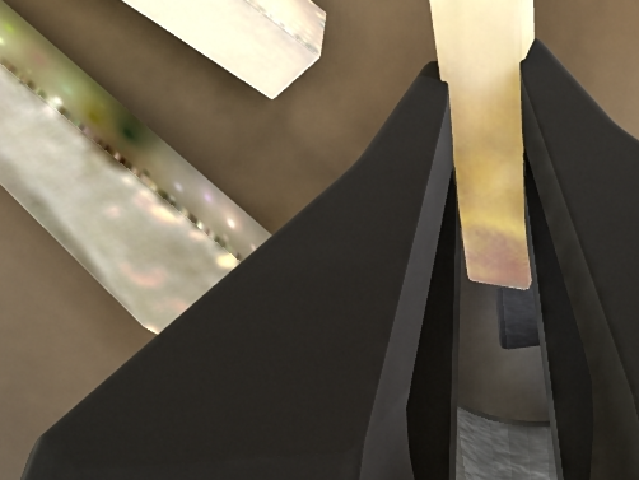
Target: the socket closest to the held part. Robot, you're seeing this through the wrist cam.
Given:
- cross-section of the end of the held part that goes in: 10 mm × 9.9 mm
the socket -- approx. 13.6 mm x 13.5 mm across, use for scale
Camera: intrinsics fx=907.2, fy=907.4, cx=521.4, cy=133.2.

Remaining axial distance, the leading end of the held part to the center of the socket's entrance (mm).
12.8 mm

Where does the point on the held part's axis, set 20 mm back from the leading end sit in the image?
[497, 153]

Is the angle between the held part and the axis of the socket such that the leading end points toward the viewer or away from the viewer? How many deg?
1 deg toward

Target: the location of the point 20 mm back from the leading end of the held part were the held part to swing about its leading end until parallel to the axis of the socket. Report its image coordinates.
[496, 155]

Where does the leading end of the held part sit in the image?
[505, 267]

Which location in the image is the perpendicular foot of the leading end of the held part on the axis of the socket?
[537, 250]

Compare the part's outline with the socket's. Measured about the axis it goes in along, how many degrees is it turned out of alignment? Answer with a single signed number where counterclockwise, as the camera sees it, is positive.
-13 degrees

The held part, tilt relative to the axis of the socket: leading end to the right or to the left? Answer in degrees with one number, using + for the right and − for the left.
0

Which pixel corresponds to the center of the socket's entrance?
[540, 312]

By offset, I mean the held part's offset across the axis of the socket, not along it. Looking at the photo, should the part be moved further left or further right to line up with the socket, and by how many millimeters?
Further right, 4.8 mm

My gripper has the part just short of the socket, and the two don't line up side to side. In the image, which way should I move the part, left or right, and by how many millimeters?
Right, 4.8 mm

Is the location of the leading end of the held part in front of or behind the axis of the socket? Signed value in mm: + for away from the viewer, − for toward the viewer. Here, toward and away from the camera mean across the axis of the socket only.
-3.1

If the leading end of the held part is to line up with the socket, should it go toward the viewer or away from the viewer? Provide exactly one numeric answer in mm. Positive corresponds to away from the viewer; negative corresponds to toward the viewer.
3.1

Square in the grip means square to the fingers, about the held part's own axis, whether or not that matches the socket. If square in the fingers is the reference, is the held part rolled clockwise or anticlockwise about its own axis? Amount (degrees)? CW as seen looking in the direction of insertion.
11 deg clockwise

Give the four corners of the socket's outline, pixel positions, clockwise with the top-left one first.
[494, 286], [577, 278], [590, 341], [500, 350]
